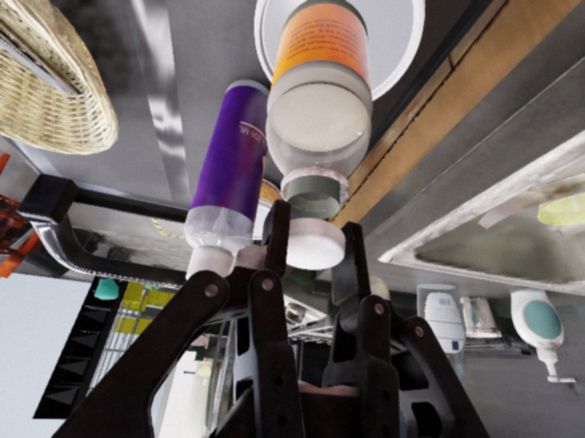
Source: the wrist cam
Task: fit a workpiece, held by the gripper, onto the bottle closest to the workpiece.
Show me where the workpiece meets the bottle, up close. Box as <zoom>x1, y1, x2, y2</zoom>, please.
<zoom>230, 140, 380, 290</zoom>
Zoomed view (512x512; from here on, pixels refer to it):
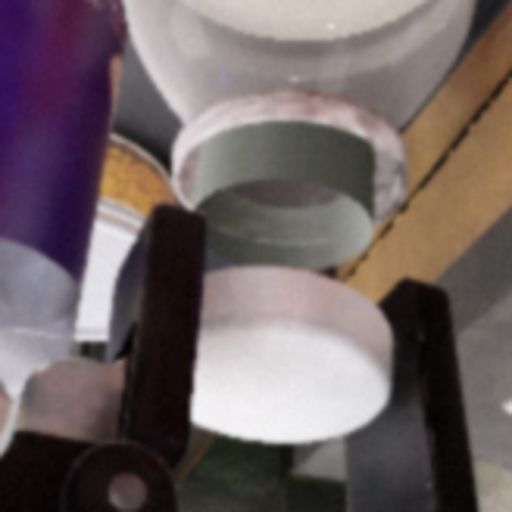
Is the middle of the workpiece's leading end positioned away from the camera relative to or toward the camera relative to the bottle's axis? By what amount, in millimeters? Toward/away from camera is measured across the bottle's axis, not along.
away, 10 mm
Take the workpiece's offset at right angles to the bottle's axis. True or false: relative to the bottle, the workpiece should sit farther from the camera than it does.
False
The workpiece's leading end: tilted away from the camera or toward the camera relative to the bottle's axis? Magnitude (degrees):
away, 8°
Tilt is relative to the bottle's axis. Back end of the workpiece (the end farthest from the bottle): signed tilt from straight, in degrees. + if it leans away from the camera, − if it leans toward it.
-8°
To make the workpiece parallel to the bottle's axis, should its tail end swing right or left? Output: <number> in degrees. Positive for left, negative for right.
-1
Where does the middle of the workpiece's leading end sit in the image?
[271, 335]
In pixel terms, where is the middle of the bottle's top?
[289, 189]
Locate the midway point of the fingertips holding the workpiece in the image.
[280, 272]
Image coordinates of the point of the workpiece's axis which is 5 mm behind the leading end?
[269, 364]
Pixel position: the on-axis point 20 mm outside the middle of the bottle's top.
[281, 311]
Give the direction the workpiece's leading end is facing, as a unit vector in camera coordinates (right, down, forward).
[0.12, -0.81, 0.58]
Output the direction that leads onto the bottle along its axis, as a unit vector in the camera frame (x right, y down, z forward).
[0.09, -0.88, 0.46]
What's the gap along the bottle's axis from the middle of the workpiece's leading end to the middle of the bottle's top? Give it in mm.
19 mm
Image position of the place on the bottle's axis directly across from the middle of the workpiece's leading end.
[282, 307]
